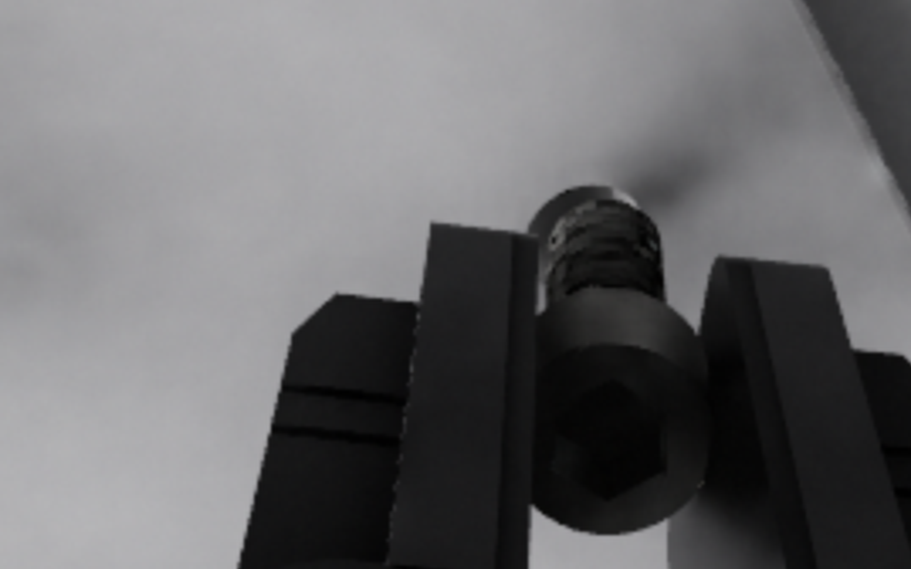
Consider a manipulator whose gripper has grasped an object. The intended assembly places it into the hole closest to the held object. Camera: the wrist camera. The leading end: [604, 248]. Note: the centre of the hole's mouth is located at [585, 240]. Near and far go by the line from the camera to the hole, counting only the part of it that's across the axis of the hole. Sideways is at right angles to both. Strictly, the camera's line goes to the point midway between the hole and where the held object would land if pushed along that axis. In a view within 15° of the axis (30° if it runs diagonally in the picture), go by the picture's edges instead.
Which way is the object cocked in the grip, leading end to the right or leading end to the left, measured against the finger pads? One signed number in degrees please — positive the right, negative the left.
+2

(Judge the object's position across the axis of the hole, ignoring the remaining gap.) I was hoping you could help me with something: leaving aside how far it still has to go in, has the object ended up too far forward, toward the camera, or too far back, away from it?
forward

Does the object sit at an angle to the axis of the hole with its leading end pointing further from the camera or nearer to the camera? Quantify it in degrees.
13° further
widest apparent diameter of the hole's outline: 122 px
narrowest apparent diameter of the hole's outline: 99 px
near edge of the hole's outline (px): [563, 194]
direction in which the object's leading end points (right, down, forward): [-0.05, -0.22, 0.97]
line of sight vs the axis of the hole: 34°
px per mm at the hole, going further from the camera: 11.2
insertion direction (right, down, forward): [-0.28, -0.35, 0.89]
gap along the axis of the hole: 5.8 mm
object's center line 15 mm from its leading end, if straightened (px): [660, 366]
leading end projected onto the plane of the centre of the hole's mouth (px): [585, 207]
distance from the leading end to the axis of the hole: 2.8 mm
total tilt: 16°
